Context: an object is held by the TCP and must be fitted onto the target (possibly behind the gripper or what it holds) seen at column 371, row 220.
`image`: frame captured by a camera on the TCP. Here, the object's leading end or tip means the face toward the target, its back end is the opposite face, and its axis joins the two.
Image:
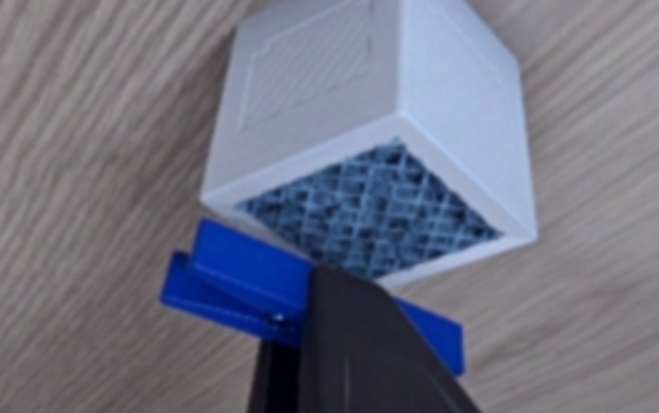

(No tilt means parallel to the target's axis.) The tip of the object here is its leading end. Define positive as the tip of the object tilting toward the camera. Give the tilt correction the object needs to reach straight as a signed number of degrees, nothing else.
5

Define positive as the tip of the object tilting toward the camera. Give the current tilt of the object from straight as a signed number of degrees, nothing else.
-5

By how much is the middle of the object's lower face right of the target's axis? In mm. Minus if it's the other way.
-6.3

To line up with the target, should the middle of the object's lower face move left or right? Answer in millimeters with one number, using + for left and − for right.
-6.3

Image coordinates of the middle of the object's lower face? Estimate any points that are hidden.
x=325, y=286

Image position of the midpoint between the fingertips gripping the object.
x=329, y=295

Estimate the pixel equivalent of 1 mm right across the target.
6.4

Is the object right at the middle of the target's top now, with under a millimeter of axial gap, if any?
no

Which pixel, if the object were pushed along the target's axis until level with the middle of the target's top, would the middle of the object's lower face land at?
x=331, y=217

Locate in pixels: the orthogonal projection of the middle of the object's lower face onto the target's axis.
x=367, y=289
